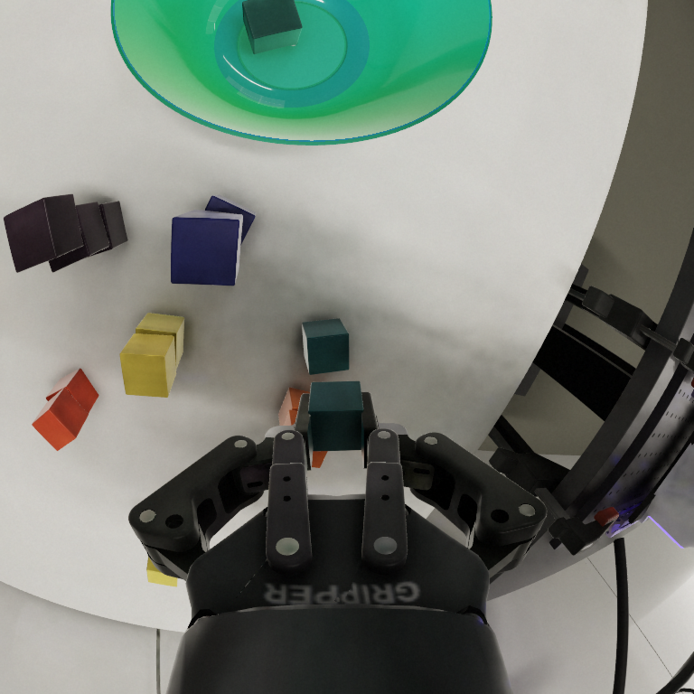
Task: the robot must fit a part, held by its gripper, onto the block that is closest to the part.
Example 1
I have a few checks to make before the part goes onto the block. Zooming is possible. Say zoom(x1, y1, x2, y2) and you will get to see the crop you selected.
zoom(240, 300, 390, 450)
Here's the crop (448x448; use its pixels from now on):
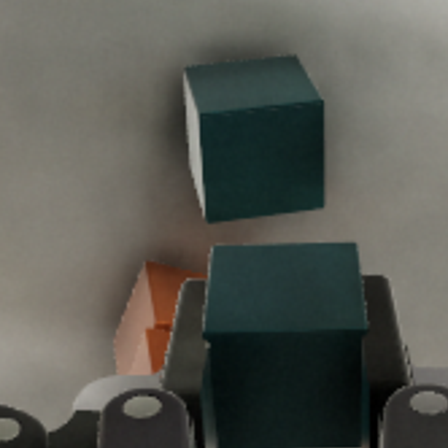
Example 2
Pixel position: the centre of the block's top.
(264, 164)
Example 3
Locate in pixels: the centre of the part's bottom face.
(286, 301)
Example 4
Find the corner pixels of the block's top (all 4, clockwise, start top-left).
(197, 114), (326, 99), (326, 210), (205, 226)
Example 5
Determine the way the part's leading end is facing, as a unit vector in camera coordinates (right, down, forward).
[-0.03, -0.45, 0.89]
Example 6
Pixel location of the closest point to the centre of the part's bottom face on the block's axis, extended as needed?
(302, 255)
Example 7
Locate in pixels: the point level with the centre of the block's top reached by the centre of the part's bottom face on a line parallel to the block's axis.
(251, 206)
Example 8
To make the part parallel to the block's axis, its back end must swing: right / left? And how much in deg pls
11° right
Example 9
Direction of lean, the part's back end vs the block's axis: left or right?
Left
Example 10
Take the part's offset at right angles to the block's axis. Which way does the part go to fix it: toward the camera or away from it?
Toward the camera, 8.2 mm.
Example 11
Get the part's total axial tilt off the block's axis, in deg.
12
